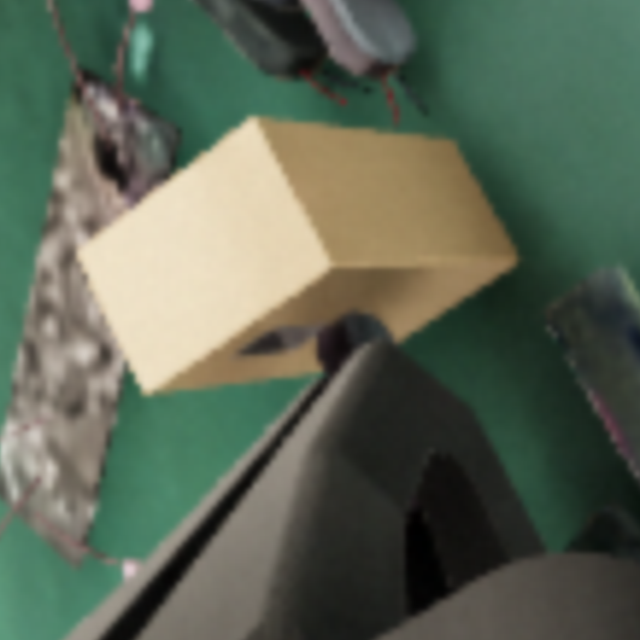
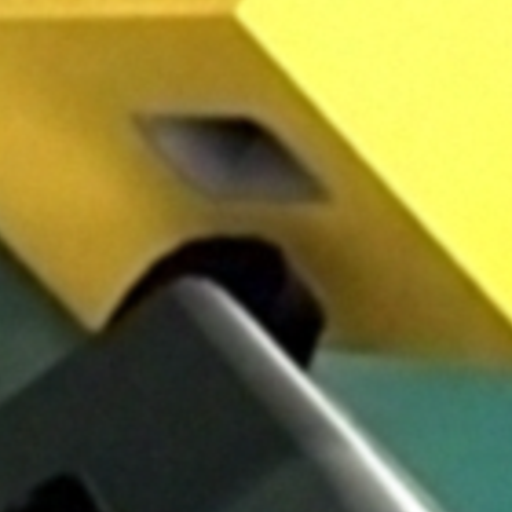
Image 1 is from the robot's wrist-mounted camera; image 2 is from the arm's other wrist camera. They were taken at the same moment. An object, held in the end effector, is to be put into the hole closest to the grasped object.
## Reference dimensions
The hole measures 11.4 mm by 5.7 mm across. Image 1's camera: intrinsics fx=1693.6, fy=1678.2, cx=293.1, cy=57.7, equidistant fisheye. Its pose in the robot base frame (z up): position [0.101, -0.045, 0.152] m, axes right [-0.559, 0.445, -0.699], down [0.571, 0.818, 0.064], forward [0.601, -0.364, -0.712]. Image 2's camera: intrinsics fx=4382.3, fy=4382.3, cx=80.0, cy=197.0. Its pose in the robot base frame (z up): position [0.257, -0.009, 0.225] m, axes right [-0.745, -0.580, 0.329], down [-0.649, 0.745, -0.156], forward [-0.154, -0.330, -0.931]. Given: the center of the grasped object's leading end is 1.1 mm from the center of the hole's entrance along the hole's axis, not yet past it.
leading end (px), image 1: (341, 319)
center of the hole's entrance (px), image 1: (282, 340)
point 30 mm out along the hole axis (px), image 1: (418, 600)
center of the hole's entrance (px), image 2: (230, 158)
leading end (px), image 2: (266, 256)
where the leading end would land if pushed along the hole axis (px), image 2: (278, 239)
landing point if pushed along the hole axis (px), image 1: (336, 310)
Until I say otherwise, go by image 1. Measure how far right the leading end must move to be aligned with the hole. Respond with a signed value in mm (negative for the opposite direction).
-6.3
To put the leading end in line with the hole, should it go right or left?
left
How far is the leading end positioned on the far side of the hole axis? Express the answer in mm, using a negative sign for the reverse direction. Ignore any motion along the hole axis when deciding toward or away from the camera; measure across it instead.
-0.8
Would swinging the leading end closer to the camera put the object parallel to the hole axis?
yes
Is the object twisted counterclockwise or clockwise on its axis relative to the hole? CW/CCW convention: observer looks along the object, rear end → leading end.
clockwise
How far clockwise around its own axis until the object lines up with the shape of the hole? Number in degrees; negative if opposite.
-7
